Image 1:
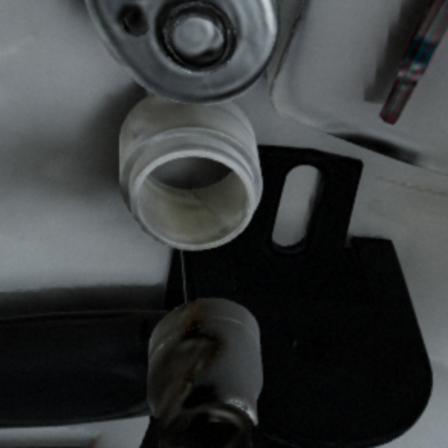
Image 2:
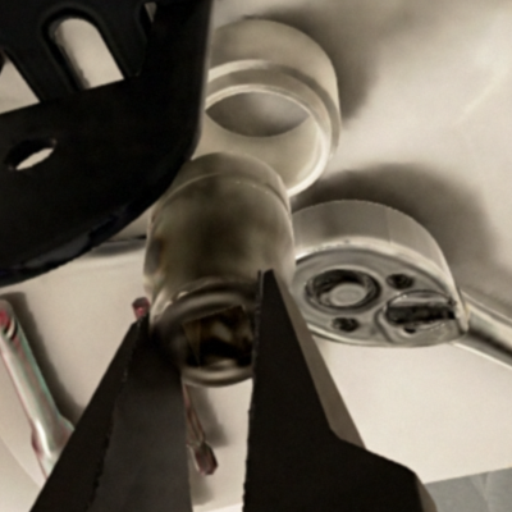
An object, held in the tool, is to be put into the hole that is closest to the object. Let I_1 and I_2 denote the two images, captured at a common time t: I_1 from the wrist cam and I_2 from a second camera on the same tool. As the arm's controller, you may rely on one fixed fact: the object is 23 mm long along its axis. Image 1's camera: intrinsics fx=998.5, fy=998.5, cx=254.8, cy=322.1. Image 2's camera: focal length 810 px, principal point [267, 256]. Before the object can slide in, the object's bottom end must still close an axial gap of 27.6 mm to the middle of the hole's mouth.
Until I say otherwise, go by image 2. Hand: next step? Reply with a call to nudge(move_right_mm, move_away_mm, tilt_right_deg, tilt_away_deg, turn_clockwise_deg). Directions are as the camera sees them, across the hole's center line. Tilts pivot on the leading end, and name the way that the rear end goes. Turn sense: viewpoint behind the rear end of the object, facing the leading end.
nudge(4.8, 8.3, -4, 0, 0)
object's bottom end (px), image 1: [203, 338]
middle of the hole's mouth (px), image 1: [192, 203]
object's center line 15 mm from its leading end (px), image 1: [204, 398]
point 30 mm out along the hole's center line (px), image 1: [205, 306]
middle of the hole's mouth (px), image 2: [256, 146]
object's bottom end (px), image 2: [220, 214]
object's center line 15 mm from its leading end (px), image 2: [224, 296]
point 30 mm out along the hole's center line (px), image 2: [253, 274]
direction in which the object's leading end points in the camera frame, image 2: [-0.07, -0.67, 0.74]
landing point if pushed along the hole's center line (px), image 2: [228, 100]
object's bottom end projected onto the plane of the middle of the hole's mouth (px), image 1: [192, 242]
